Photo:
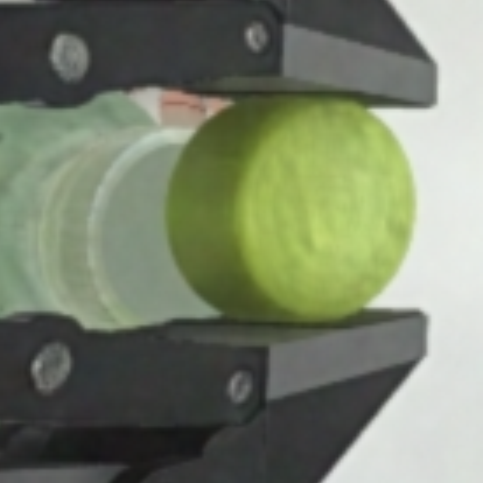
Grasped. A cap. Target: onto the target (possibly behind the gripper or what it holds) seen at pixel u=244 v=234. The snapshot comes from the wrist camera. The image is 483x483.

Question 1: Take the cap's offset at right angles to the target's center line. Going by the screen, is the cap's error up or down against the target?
The error is up on the screen.

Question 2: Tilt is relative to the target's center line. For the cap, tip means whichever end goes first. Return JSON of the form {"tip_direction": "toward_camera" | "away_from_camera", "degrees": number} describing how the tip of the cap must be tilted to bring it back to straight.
{"tip_direction": "toward_camera", "degrees": 10}

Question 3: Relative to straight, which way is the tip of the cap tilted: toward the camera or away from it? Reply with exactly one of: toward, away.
away

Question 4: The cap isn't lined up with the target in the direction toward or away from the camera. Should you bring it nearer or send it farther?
Farther
